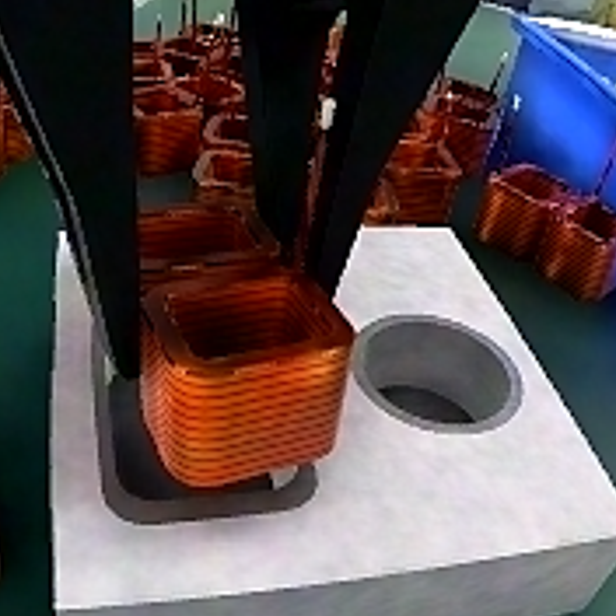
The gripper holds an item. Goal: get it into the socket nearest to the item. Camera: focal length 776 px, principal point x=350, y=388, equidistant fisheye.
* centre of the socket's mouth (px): x=190, y=382
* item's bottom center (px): x=210, y=376
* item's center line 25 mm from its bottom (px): x=215, y=256
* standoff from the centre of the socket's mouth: 4.4 mm
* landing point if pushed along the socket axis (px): x=209, y=394

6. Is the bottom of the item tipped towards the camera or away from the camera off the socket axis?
towards

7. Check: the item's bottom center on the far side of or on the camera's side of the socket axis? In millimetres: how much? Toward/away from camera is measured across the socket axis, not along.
2.9 mm to the camera's side

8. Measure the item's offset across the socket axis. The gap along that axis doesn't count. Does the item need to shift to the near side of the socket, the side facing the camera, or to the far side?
far

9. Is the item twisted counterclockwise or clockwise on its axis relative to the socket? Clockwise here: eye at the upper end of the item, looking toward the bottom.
counterclockwise

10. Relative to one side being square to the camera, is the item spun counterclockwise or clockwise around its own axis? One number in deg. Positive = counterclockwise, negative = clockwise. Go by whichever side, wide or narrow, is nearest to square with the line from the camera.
20

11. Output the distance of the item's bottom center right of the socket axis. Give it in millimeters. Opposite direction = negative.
3.6

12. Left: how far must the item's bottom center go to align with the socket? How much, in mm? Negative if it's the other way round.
3.6
